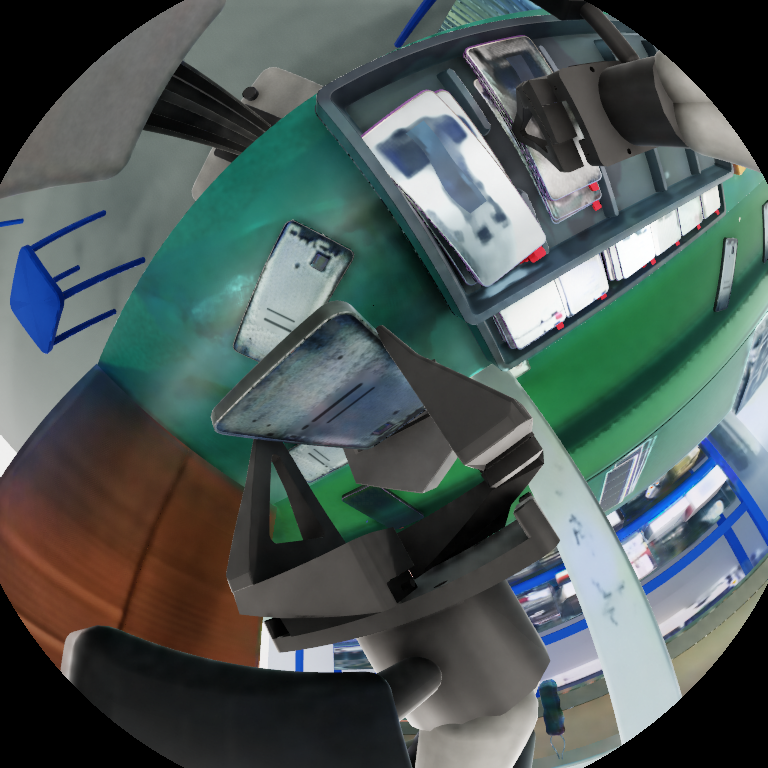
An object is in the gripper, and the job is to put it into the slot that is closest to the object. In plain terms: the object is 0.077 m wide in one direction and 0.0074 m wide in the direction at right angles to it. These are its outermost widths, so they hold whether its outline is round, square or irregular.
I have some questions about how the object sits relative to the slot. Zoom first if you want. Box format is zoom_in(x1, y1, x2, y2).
zoom_in(150, 230, 510, 590)
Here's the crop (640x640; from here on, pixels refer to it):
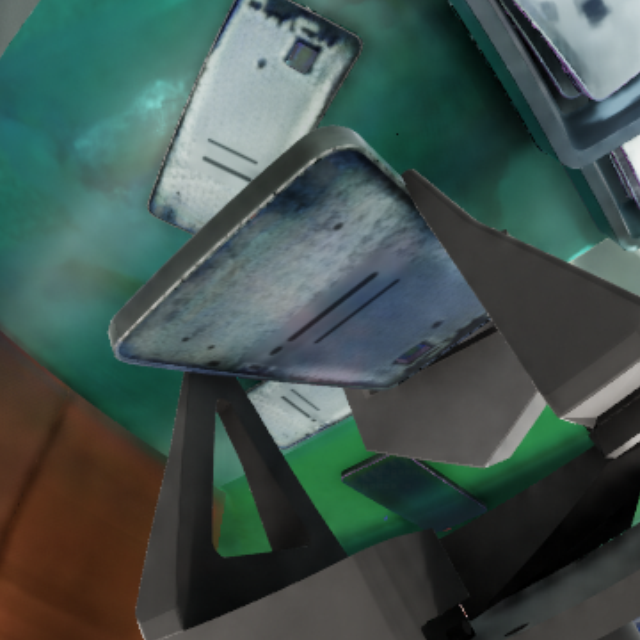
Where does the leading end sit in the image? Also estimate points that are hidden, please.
(449, 341)
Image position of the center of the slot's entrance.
(432, 351)
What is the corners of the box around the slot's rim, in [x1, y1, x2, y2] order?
[362, 302, 510, 395]
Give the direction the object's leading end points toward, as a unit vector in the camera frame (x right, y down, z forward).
[0.37, 0.23, 0.90]
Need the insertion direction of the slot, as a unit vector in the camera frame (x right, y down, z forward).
[0.39, 0.23, 0.89]
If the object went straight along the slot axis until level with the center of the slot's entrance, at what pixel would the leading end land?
(458, 344)
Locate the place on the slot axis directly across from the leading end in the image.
(422, 348)
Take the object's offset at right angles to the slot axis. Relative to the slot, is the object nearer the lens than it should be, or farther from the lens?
Nearer
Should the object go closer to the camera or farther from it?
Farther
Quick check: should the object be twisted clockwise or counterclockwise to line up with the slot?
clockwise
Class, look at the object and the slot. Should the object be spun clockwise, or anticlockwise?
clockwise
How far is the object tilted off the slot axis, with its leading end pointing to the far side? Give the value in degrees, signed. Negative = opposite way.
+1.2
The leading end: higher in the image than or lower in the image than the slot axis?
Higher
